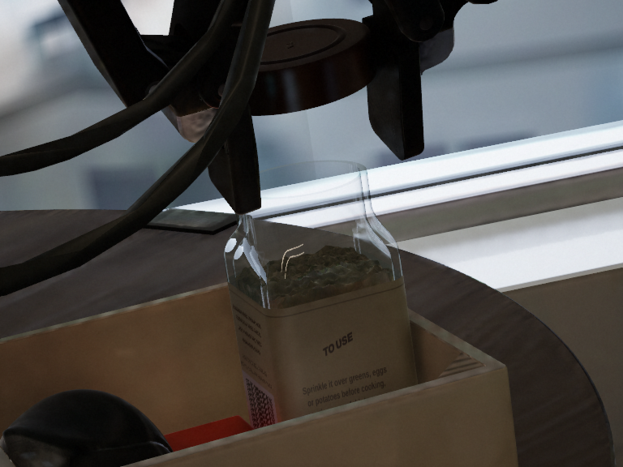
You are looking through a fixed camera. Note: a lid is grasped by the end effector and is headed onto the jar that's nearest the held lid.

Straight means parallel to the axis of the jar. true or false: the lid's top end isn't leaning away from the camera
true
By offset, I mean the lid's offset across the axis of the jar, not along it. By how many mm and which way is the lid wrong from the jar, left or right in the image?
3.5 mm right
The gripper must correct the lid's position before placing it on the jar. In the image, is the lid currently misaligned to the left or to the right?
To the right
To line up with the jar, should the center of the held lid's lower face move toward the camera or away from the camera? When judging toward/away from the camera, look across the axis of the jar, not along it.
Away
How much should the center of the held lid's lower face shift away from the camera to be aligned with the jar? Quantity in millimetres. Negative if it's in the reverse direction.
+4.7
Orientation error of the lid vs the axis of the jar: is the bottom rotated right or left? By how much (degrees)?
Right, 3.5°
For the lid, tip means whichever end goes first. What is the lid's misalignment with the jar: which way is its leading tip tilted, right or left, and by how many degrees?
Right, 3.5 degrees
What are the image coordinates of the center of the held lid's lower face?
(298,86)
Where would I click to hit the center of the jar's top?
(299,179)
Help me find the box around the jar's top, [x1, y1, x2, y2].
[231, 160, 367, 199]
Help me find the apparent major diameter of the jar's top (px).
137 px
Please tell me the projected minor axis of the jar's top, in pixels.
34 px
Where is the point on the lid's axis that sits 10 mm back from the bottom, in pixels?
(290,52)
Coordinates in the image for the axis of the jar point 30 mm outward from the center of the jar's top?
(283,75)
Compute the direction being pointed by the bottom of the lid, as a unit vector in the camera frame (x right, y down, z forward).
[0.20, 0.91, 0.36]
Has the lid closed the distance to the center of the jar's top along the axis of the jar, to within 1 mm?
No
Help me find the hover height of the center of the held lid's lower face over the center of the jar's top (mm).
27.2 mm
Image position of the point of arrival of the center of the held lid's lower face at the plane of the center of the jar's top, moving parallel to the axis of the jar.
(312,181)
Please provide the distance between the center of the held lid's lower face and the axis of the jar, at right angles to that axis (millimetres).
5.8 mm
